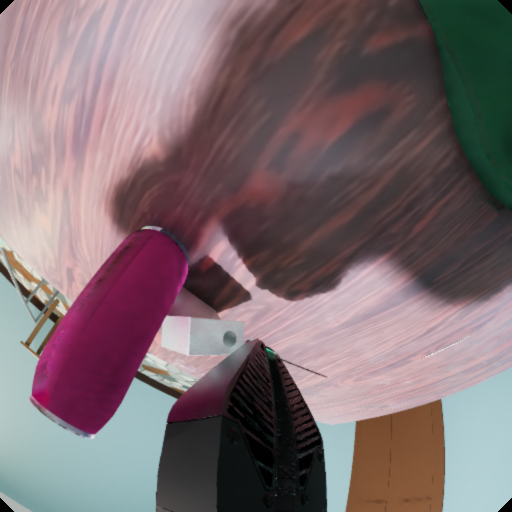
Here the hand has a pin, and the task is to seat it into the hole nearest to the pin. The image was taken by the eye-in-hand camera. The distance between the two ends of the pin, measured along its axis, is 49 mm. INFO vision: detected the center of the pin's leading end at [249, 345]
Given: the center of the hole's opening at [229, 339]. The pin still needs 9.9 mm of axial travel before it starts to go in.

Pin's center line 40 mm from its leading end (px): [308, 370]
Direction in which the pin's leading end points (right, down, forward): [-0.58, 0.03, 0.81]
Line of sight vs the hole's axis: 38°
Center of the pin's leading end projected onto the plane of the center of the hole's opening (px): [236, 343]
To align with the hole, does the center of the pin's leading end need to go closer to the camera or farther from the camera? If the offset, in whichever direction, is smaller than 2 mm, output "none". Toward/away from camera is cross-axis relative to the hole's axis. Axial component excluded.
Closer
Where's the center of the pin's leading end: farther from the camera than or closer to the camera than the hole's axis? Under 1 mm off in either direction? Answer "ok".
Farther
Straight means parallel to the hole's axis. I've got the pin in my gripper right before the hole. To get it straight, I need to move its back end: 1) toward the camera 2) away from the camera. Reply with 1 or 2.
2
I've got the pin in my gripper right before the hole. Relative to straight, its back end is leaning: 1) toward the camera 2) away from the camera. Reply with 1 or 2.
1
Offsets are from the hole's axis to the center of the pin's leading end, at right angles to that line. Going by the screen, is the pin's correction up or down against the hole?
The correction is up on the screen.
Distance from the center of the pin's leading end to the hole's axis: 0.54 cm
